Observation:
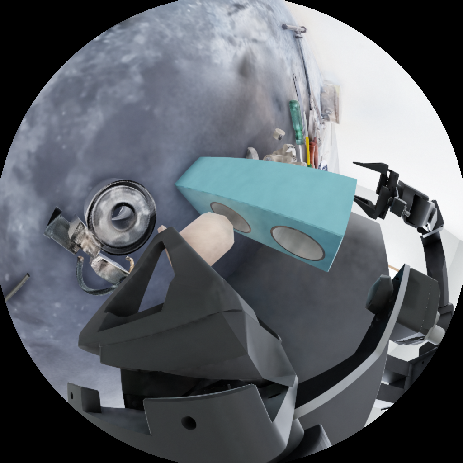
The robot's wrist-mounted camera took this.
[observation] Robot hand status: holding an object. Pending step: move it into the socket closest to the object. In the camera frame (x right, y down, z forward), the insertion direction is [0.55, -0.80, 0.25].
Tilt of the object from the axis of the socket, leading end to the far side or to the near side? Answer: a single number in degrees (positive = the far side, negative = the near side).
-12
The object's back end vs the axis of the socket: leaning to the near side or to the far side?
Far side
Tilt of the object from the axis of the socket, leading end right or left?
Right
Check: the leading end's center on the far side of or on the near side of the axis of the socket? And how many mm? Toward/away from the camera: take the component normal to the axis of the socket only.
Can't tell exactly from this view: somewhere between 11.0 mm to the near side and 1.0 mm to the near side. A closer look or another angle would help.
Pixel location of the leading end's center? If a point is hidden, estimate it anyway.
(228, 220)
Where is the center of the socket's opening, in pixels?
(230, 218)
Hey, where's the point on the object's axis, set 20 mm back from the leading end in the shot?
(206, 239)
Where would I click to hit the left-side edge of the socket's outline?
(211, 205)
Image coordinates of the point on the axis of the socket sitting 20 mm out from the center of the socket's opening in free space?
(214, 240)
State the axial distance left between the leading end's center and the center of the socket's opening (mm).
4.2
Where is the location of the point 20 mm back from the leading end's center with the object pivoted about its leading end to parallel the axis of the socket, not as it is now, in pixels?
(212, 244)
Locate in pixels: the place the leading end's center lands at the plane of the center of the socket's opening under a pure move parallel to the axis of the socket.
(232, 216)
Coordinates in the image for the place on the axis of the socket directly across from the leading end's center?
(226, 222)
